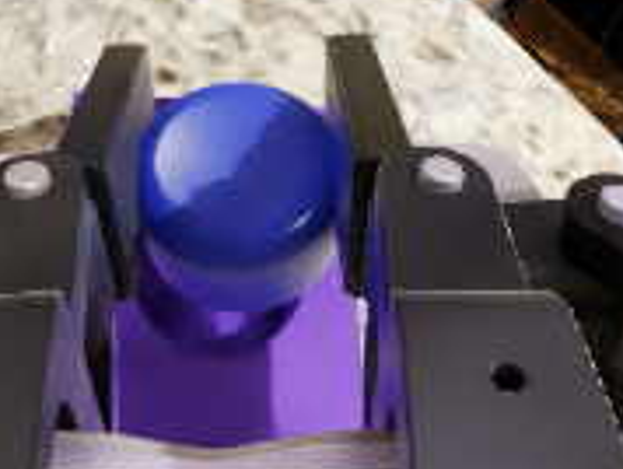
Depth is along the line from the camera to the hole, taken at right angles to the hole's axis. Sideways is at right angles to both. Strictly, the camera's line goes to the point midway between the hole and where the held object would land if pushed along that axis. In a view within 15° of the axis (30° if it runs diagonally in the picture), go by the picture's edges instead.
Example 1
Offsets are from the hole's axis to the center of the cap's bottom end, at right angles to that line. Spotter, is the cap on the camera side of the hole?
No
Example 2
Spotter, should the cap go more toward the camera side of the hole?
Yes
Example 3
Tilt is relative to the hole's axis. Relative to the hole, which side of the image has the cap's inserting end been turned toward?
Right
